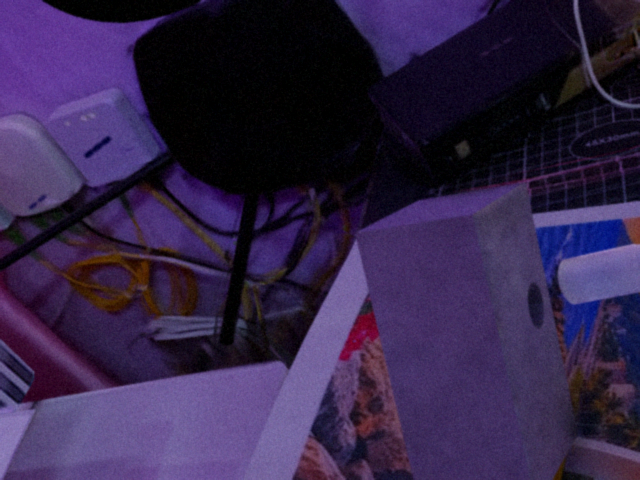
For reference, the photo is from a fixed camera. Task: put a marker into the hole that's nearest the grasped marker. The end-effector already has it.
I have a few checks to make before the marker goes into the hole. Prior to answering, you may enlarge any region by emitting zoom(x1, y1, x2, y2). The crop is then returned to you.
zoom(420, 200, 640, 420)
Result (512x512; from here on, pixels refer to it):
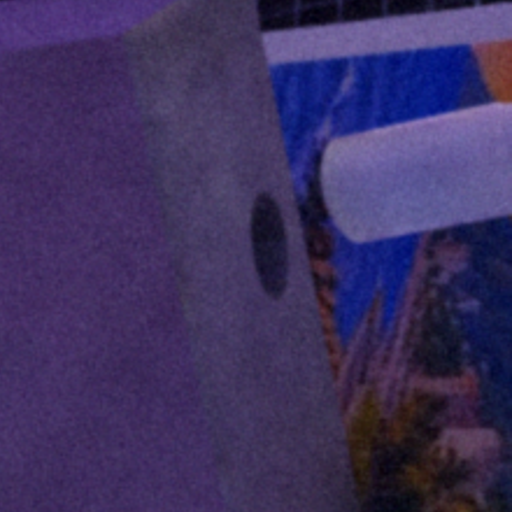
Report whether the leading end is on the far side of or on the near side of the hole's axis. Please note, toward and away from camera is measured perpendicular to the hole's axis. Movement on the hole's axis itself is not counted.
near side
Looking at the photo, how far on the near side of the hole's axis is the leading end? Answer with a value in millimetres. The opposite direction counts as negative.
6.6
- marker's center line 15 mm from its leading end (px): (450, 168)
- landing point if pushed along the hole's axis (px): (248, 201)
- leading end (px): (338, 192)
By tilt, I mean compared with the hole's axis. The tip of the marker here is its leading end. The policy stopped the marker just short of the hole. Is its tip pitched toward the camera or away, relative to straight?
Its tip is pitched away from the camera.
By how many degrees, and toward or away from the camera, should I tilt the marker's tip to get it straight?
5.8 degrees, toward the camera.
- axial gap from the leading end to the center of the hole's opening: 12.2 mm
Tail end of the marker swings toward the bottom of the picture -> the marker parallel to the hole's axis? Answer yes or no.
yes
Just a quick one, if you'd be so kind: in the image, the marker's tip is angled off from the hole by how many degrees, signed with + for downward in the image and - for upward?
+5.8°
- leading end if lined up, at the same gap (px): (359, 237)
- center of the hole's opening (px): (270, 245)
